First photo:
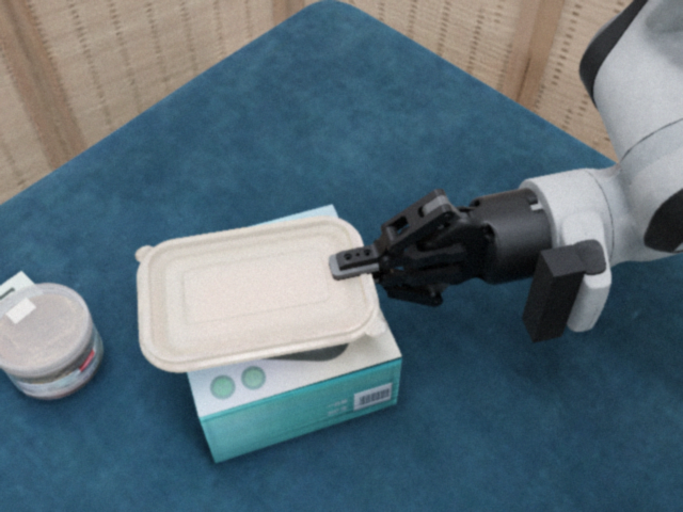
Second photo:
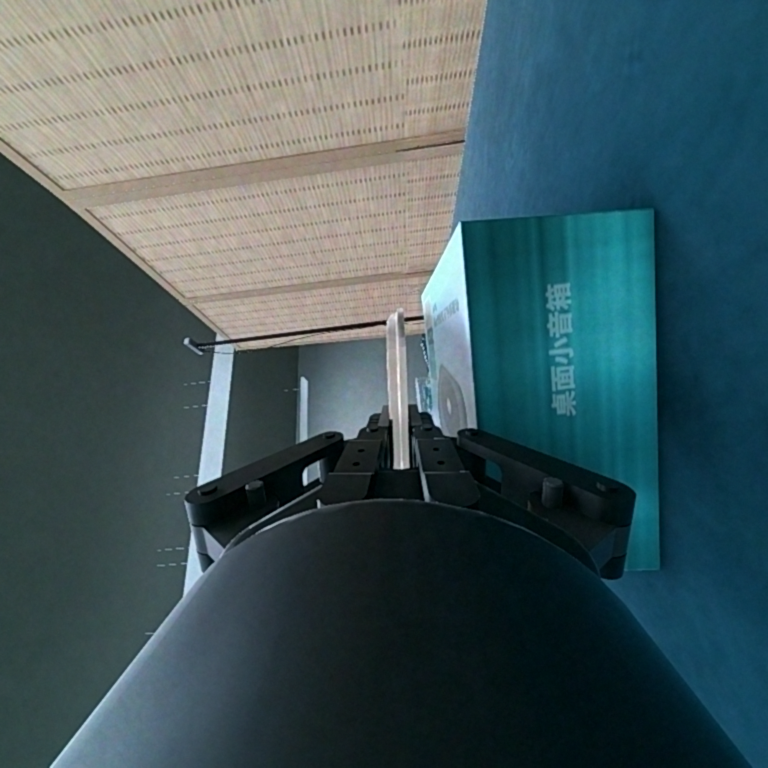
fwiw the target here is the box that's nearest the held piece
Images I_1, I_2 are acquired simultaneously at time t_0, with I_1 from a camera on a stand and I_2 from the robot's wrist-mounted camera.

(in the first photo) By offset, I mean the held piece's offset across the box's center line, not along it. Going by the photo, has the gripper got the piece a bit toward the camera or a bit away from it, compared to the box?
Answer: A bit toward the camera, 4.8 mm.

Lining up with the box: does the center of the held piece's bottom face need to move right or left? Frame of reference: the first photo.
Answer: Right

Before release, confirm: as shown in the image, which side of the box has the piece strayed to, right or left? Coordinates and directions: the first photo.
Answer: Left

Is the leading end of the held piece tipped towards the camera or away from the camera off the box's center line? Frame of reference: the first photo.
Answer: Towards

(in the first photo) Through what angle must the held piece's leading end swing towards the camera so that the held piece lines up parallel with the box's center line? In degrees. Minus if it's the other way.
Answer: -4

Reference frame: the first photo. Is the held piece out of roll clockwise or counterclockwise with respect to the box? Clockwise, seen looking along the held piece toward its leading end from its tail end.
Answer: Clockwise

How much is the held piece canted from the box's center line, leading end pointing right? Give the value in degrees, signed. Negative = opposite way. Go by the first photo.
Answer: +2
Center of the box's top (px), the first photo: [272, 301]
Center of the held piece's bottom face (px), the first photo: [256, 289]
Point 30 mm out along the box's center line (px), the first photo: [271, 282]
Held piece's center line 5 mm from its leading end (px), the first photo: [255, 285]
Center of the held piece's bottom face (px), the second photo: [404, 391]
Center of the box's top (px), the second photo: [443, 387]
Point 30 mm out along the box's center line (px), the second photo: [403, 391]
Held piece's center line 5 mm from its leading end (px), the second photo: [398, 391]
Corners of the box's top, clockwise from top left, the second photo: [459, 219], [488, 574], [437, 454], [421, 295]
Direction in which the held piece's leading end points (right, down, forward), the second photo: [1.00, -0.04, -0.06]
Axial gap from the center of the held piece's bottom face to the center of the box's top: 29.1 mm
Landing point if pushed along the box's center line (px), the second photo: [441, 387]
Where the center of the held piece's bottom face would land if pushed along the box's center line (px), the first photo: [258, 308]

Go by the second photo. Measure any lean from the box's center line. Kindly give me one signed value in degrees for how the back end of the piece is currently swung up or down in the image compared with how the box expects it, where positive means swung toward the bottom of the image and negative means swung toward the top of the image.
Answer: -4°

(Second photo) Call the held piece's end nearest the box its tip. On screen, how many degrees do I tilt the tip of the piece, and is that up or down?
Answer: 4°, up
